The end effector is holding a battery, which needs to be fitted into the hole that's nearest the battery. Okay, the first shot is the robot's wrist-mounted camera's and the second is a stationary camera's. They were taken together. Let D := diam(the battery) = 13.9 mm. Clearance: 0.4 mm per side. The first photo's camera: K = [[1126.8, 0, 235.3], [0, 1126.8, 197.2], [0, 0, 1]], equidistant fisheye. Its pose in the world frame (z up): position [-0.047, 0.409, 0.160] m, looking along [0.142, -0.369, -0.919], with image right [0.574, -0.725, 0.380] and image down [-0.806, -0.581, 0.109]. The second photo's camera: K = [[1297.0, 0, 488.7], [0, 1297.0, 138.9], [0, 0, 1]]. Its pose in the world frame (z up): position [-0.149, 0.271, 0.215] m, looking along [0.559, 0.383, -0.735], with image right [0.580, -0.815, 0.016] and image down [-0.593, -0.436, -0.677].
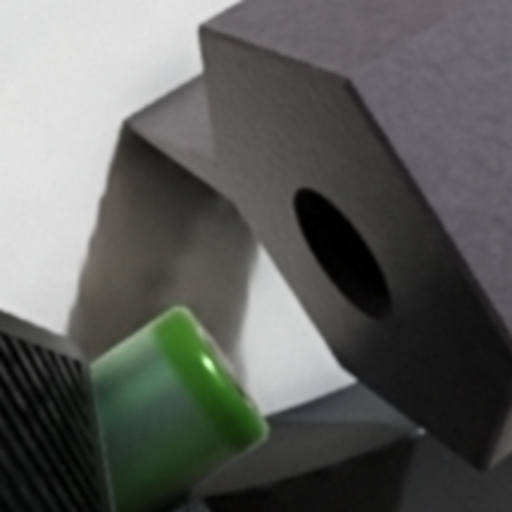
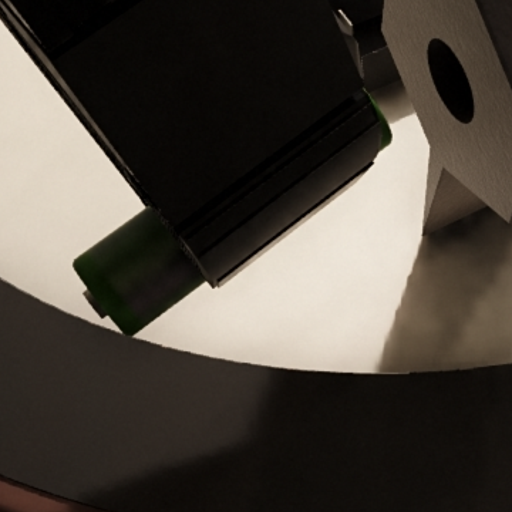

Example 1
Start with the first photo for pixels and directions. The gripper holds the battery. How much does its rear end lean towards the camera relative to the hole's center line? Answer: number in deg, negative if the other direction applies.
-14
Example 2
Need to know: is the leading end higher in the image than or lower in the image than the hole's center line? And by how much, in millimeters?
lower, 2.5 mm
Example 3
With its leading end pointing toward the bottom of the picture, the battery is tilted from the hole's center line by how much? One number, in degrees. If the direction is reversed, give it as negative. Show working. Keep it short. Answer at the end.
Leading end at (229, 366)
10 mm back along its center line: (135, 430)
If it were straight, that would be at (134, 431)
The difference has a component of 0.4 px toward the bottom of the picture
At about 11.54 px/mm, that's 0.4 / 11.54 = 0.0 mm
Its rear end leans asin(0.0 / 10) = 0° that way
Answer: 0
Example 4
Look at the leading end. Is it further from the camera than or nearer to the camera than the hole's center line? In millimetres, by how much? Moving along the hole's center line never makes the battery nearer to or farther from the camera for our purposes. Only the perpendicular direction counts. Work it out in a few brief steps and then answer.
The first photo: leading end at (229, 366), hole at (341, 255)
The second photo: leading end at (368, 104), hole at (450, 81)
Let g be the gap along the axis, d the offset away from the first photo's camera, and s the offset downward in the first photo
s ≈ 2.5 mm
In the first photo it looks 13.5 mm out along the axis: 0.95 g + 0.32 d = 13.5
In the second photo it looks -1.7 mm across the axis (down is positive): 0.9 d + 0.43 s = -1.7
Solving: g = 15.2 mm, d = -3.1 mm
Answer: nearer, 3.1 mm
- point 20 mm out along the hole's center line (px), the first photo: (164, 375)
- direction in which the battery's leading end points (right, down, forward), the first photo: [0.82, -0.57, 0.03]
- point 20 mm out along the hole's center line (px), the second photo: (339, 128)
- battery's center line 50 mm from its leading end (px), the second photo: (93, 305)
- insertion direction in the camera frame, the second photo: [0.85, -0.38, 0.37]
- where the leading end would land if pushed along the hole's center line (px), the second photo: (453, 68)
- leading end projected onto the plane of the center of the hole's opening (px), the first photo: (366, 271)
